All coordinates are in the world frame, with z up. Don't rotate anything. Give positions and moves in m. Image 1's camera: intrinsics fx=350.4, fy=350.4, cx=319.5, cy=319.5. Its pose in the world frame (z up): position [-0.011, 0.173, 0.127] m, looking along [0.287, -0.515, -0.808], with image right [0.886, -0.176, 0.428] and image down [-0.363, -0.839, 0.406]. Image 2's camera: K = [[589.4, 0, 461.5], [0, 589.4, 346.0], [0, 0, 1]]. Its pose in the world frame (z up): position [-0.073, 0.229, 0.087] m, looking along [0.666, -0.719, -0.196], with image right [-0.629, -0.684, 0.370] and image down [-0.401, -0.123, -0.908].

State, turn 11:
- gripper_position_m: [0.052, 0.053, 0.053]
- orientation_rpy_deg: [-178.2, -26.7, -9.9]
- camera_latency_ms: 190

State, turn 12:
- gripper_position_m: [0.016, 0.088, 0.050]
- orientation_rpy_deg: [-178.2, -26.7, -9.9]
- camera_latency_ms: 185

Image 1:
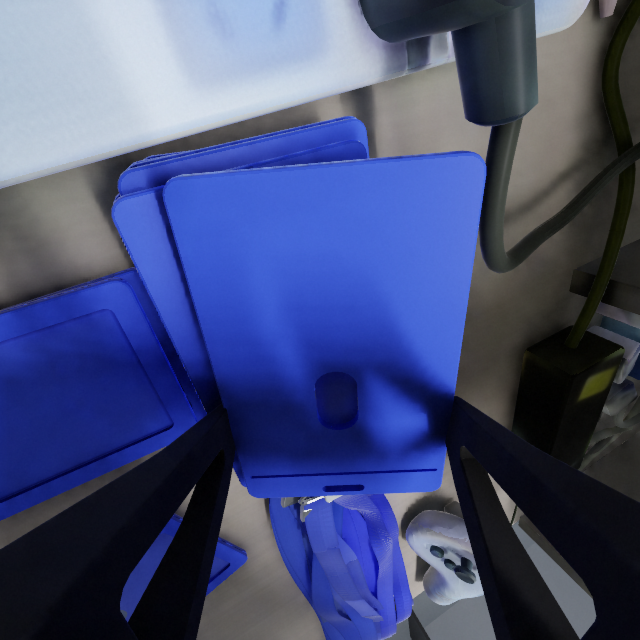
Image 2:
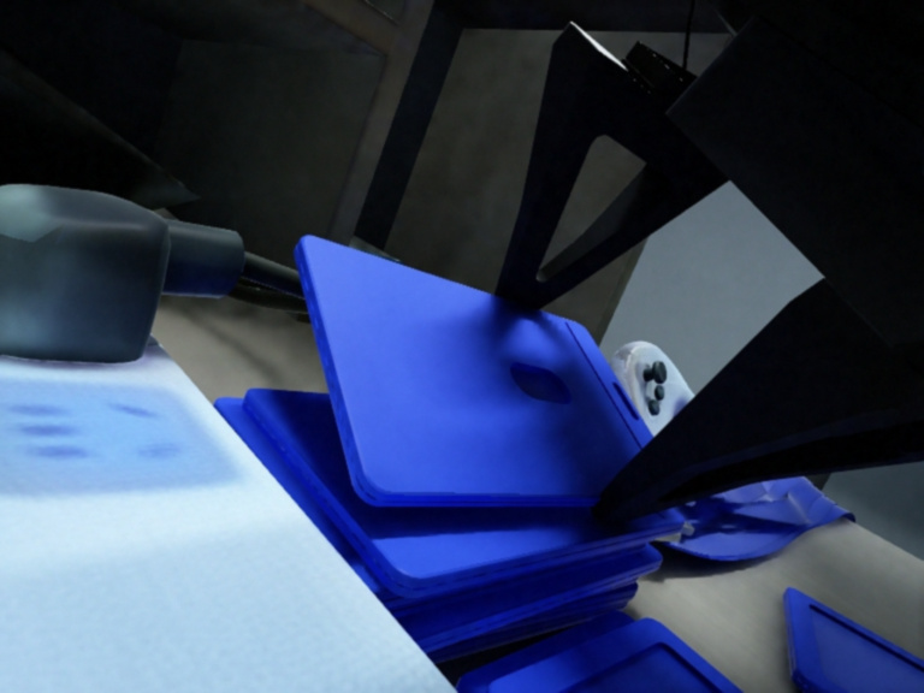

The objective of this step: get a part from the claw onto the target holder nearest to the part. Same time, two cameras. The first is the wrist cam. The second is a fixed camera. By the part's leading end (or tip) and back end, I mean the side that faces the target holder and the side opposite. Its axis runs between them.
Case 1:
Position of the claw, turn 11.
[0.052, 0.053, 0.053]
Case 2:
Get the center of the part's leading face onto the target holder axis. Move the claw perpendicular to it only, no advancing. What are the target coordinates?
[0.011, 0.088, 0.050]
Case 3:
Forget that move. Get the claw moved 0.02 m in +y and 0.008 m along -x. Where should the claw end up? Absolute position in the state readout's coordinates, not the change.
[0.008, 0.108, 0.050]
